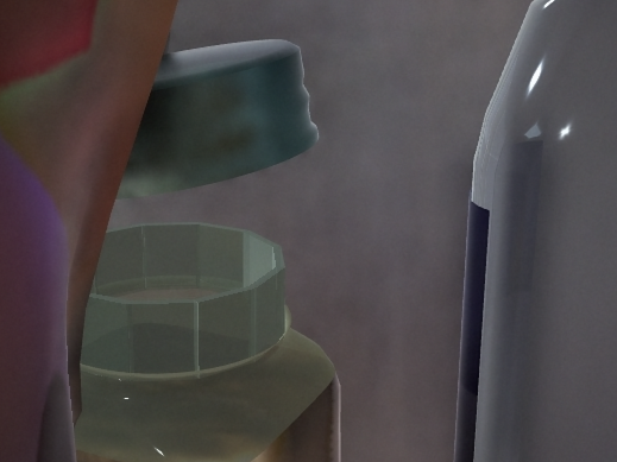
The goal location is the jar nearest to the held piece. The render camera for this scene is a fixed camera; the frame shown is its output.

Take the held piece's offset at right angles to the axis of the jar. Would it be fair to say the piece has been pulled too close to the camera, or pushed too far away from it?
pushed
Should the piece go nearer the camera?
Yes
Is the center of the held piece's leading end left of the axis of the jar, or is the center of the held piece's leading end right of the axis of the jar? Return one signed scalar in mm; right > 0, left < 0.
+3.4
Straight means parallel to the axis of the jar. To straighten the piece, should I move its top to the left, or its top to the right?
Top to the right
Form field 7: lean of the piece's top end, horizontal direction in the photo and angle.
Left, 11°
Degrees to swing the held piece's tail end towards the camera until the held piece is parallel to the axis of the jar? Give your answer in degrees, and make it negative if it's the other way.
+4
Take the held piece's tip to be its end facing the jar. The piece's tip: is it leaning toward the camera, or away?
toward
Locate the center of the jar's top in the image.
[167, 258]
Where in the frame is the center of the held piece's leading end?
[185, 161]
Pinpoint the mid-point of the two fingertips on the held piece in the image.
[131, 97]
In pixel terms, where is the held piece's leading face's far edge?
[185, 137]
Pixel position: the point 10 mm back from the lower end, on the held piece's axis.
[173, 102]
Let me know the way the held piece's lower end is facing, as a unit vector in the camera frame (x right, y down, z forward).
[0.17, 0.96, 0.22]
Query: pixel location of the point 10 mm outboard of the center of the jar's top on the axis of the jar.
[165, 200]
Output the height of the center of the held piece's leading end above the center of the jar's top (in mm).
14.9
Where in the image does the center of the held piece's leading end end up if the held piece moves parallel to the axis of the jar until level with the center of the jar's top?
[187, 246]
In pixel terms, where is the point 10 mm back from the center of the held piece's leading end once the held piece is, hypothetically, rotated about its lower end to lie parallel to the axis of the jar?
[184, 102]
